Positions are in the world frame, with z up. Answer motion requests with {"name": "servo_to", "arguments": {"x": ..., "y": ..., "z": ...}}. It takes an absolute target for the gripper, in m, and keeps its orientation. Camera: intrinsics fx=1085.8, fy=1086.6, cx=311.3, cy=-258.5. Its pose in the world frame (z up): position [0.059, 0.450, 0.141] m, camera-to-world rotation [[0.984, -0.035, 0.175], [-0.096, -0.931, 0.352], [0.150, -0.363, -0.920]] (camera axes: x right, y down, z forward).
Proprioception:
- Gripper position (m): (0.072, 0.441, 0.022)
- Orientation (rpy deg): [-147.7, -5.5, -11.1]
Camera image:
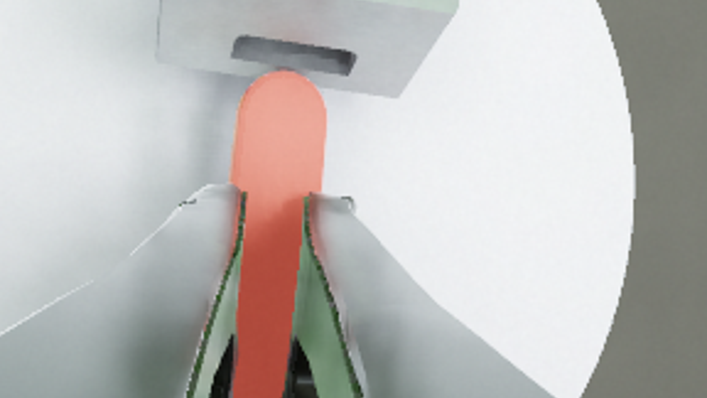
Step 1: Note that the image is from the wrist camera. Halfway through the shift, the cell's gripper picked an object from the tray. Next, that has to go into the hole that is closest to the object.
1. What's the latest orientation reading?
[-147.7, -5.5, -11.1]
